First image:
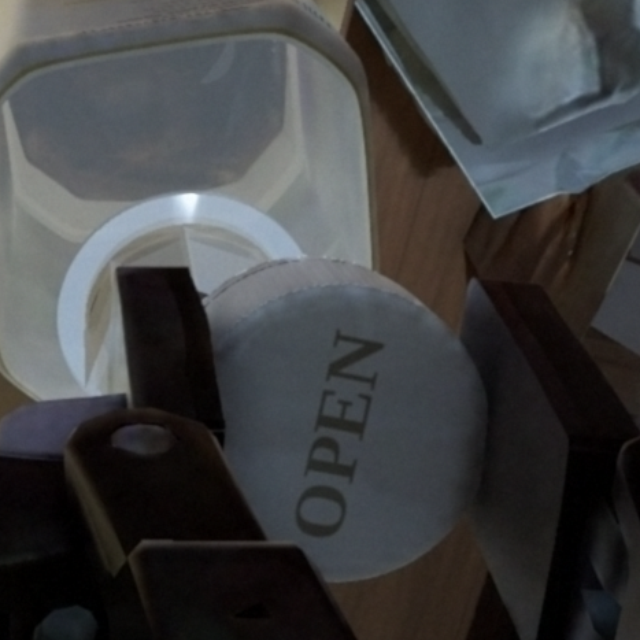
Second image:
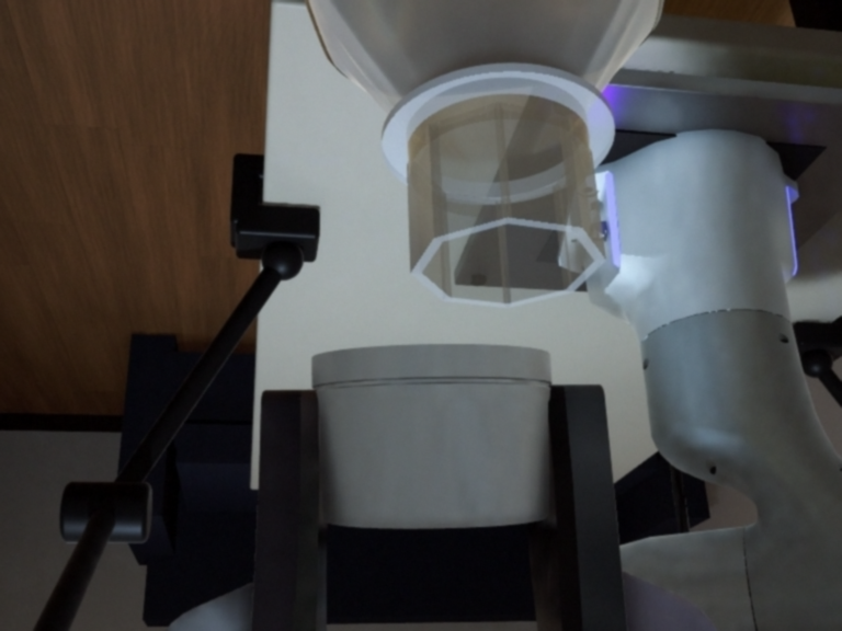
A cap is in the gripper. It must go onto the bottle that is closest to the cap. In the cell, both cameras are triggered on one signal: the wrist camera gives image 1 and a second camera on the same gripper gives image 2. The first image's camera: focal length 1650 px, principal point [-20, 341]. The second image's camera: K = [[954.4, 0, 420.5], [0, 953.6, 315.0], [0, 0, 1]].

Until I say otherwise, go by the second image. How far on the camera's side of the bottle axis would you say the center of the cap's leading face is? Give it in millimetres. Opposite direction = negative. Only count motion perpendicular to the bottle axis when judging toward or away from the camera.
-3

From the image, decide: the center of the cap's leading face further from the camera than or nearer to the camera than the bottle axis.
Further

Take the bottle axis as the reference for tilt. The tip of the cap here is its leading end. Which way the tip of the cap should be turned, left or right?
It should be turned to the left.

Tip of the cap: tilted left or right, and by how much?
Right by 2°

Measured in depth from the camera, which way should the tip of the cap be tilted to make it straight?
Away from the camera

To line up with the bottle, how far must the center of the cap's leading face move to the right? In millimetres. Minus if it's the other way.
11

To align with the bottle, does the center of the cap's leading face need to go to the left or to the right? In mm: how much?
Right, 11 mm
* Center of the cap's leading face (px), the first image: [304, 398]
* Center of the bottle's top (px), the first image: [198, 381]
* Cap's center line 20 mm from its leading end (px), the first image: [337, 431]
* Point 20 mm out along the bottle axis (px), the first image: [212, 461]
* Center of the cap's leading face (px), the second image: [430, 355]
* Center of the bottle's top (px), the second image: [506, 267]
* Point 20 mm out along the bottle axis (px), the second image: [518, 409]
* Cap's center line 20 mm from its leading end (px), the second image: [434, 511]
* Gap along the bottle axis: 11 mm
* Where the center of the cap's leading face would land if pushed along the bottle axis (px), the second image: [427, 280]
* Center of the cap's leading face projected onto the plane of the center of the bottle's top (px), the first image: [292, 357]
